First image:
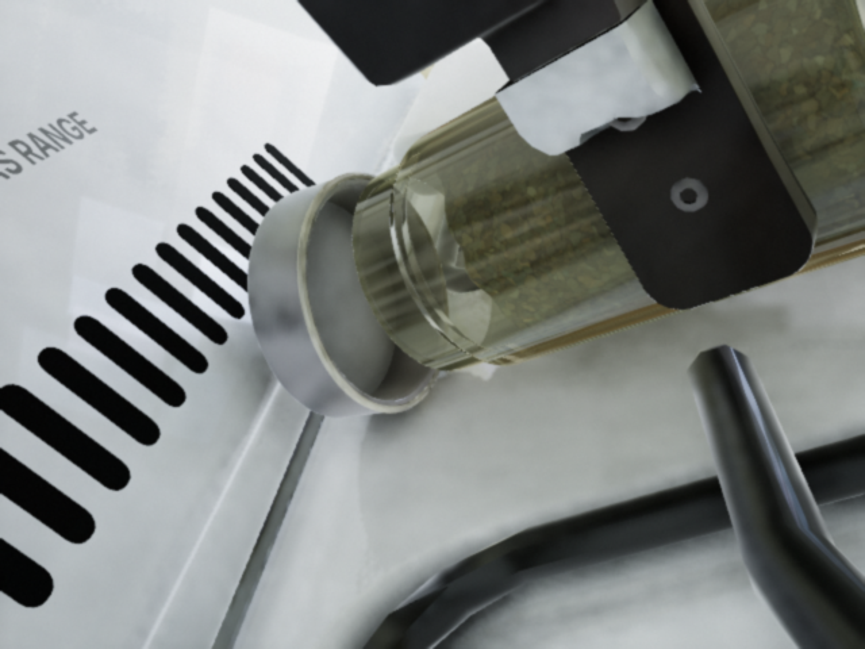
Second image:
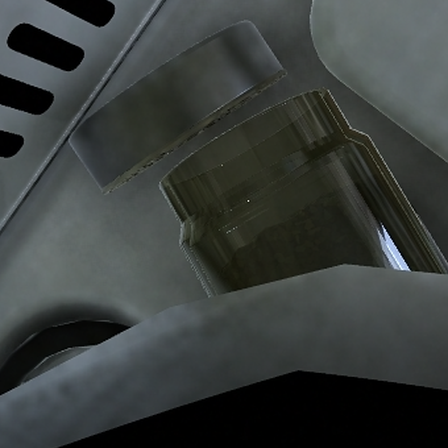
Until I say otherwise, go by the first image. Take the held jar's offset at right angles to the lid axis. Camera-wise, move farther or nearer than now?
Nearer

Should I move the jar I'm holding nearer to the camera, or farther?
I should move it nearer.

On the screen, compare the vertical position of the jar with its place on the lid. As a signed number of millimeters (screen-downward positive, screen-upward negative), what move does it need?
+2.1 mm

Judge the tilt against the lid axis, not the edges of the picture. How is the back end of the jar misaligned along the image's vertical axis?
Tilted up

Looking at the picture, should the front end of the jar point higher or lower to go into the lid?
higher

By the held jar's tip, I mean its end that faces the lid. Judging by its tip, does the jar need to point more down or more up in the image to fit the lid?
up

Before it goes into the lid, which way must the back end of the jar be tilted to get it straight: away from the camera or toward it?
The back end must be tilted 6° away from the camera.

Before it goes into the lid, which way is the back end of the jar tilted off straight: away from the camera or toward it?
The back end is tilted 6° toward the camera.
